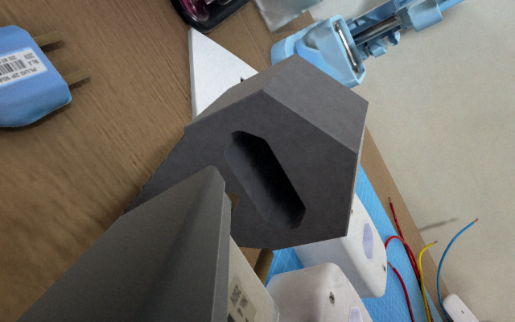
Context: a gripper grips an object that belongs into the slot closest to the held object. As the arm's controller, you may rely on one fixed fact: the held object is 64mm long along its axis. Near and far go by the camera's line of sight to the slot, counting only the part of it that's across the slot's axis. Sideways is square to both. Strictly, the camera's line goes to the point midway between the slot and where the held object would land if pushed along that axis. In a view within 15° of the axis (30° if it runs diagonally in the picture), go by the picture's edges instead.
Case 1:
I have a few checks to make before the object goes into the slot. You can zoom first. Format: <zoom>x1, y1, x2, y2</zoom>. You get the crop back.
<zoom>140, 90, 360, 310</zoom>
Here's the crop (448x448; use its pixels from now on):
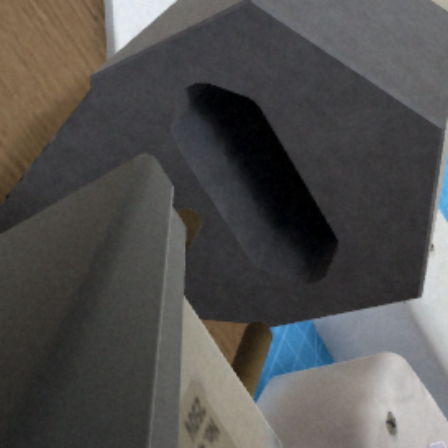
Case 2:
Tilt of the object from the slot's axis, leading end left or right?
left
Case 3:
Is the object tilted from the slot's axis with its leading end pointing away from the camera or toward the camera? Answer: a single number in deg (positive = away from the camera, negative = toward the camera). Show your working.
Leading end at (226, 272)
10 mm back along its center line: (205, 319)
If it were straight, that would be at (199, 325)
The difference has a component of 7.2 px toward the camera
At about 5.34 px/mm, that's 7.2 / 5.34 = 1.3 mm
Its back end leans asin(1.3 / 10) = 7° that way, so its leading end points away from the camera
Answer: 7
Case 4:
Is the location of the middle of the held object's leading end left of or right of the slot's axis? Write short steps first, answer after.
Leading end at (226, 272), slot at (254, 189)
Gap along the axis ≈ 18.5 mm
Pushed straight in, it lands at (267, 195)
Its miss has a component of 14.0 px right
Scale that way ≈ 6.46 px/mm
Offset = 14.0 / 6.46 = 2.2 mm
Answer: right
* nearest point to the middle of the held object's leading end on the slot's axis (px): (212, 265)
